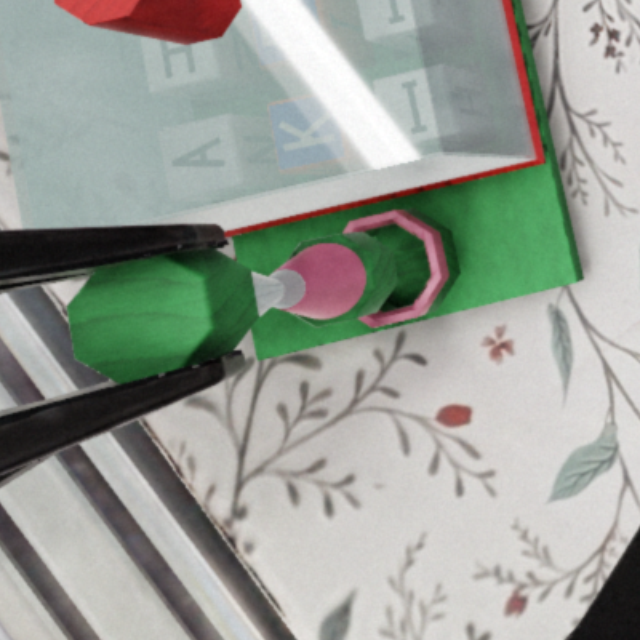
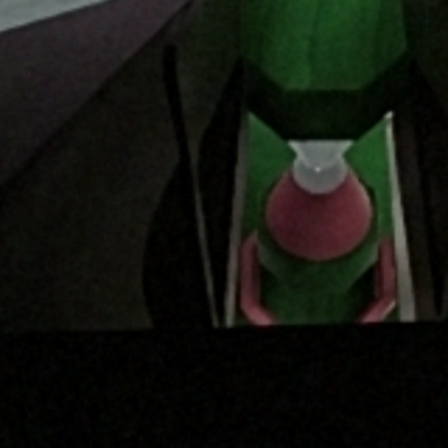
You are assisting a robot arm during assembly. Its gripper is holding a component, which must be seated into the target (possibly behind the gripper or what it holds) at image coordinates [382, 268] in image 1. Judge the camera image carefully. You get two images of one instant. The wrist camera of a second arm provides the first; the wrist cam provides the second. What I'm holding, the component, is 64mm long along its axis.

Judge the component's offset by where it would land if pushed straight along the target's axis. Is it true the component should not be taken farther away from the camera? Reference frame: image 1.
No
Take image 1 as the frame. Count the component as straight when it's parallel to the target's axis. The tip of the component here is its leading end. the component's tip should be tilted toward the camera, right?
yes
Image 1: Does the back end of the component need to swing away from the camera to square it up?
Yes
